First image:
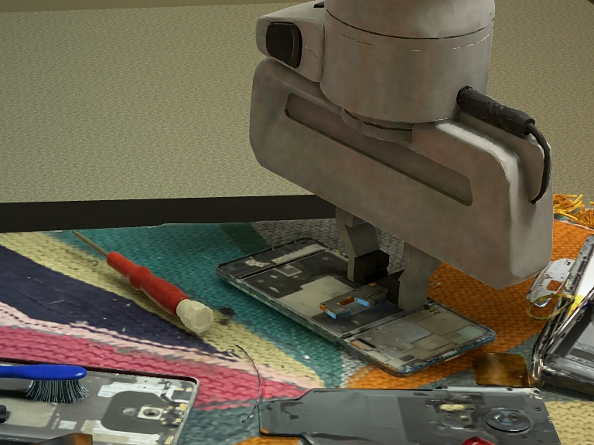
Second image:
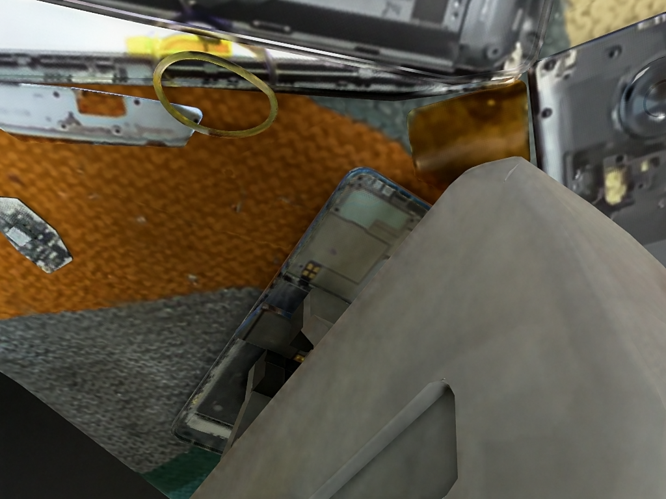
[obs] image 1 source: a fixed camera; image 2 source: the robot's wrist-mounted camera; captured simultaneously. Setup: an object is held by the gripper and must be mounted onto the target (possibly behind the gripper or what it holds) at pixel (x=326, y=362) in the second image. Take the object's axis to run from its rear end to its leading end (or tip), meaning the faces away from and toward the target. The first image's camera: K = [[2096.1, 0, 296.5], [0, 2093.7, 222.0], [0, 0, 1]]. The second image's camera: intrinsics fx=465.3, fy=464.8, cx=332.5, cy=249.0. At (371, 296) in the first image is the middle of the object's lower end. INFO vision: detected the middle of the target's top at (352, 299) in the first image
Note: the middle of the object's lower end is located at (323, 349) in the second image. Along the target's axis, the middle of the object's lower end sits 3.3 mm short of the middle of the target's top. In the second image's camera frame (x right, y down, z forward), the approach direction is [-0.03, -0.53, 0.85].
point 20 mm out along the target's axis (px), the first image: (355, 267)
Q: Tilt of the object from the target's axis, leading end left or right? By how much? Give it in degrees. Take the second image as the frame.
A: 1° left
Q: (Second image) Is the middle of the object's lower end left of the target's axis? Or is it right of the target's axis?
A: left
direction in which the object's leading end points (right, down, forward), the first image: [-0.04, 0.90, 0.44]
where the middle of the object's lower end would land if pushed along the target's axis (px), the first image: (370, 302)
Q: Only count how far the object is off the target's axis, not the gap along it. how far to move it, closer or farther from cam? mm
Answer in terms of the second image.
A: farther, 10.2 mm
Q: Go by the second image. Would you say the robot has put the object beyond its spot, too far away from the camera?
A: No
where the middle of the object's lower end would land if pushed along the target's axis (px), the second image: (323, 343)
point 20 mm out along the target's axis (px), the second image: (327, 402)
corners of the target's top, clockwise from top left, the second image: (358, 161), (532, 270), (306, 486), (161, 435)
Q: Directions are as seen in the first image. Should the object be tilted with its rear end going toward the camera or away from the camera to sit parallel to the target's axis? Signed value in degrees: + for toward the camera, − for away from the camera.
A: -1
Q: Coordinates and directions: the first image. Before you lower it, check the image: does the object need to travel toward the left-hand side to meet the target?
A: Yes
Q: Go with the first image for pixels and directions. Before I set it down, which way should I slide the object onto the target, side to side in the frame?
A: Left
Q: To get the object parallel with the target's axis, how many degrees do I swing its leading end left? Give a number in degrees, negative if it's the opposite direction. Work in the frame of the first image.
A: 1
